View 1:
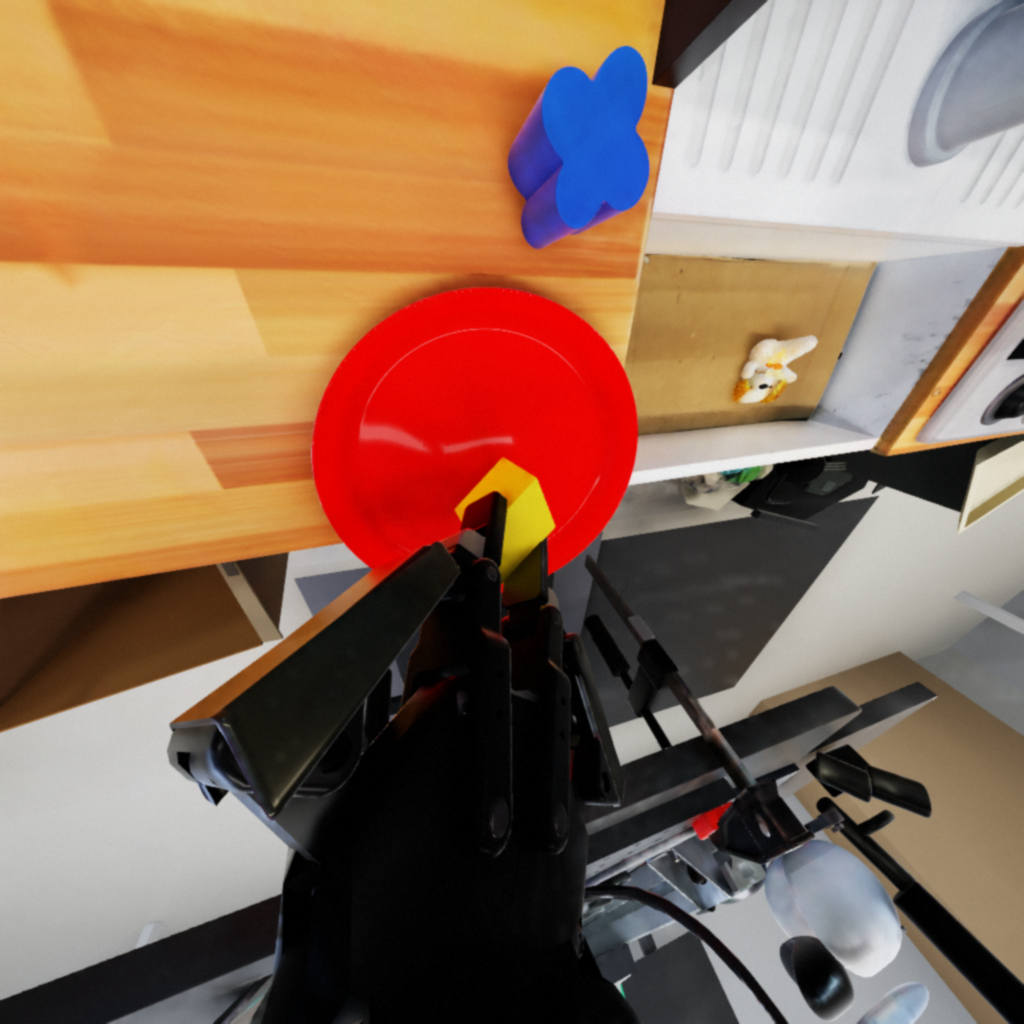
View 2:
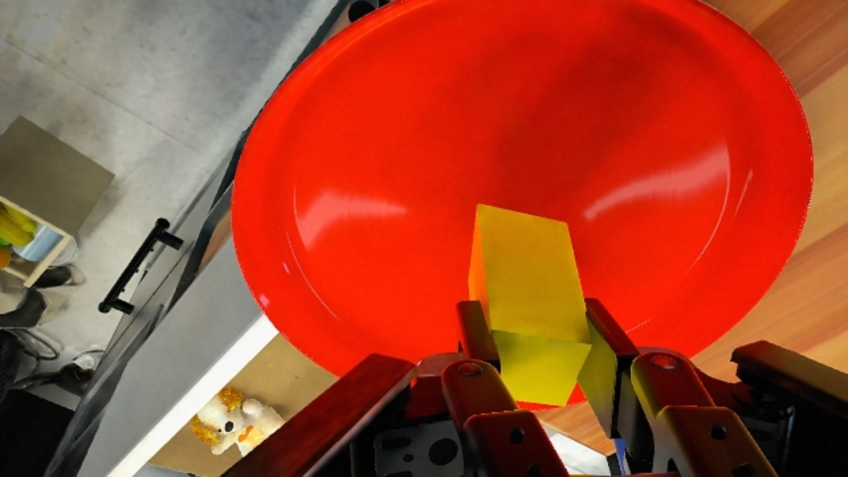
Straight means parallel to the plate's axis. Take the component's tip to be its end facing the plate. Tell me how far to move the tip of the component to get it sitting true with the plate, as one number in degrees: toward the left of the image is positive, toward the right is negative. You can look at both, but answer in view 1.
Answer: -10°

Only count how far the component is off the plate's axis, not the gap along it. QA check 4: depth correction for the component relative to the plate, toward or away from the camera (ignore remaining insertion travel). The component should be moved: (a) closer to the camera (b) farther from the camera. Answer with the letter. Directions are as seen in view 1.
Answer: a

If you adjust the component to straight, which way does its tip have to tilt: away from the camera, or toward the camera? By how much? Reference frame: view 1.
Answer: Toward the camera, 5 degrees

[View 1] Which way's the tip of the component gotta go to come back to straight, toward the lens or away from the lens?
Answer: Toward

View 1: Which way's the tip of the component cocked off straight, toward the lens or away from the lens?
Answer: Away

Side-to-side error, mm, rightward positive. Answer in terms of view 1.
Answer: -9 mm

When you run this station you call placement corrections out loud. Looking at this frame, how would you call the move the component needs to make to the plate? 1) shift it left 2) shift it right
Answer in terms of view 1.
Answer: 2
